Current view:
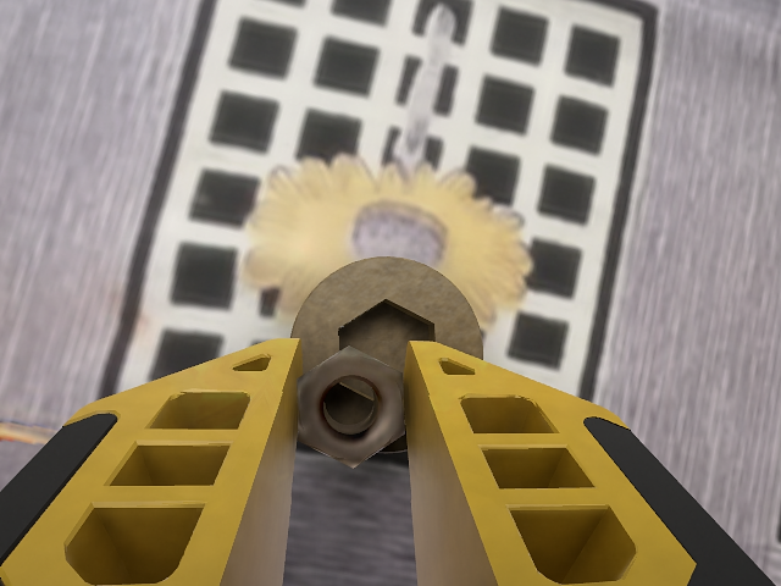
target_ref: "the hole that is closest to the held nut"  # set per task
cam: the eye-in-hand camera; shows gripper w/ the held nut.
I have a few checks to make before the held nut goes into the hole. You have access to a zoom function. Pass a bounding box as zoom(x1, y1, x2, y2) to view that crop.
zoom(190, 190, 570, 570)
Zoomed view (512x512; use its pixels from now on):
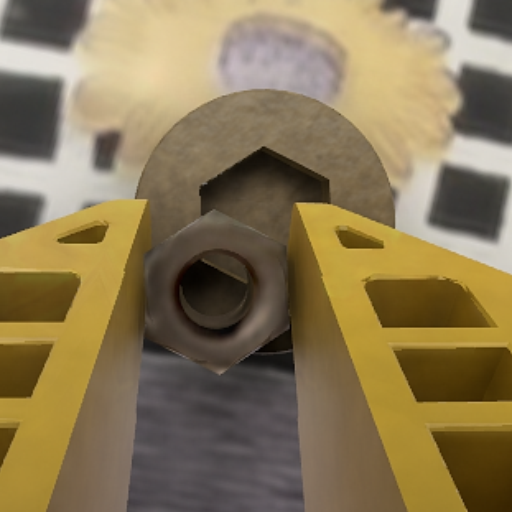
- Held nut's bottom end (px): (214, 282)
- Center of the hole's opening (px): (266, 219)
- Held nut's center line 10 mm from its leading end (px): (216, 289)
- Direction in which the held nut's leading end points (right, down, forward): [-0.10, 0.10, 0.99]
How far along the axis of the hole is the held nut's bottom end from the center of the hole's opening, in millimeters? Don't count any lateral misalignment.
Hard to tell from nearly end-on: roughly 0 to 11 mm. A look from the side would settle it.
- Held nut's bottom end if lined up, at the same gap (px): (267, 219)
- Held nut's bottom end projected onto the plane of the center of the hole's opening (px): (214, 281)
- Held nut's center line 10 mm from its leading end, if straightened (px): (216, 290)
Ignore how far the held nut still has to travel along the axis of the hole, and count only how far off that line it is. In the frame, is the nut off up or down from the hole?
down
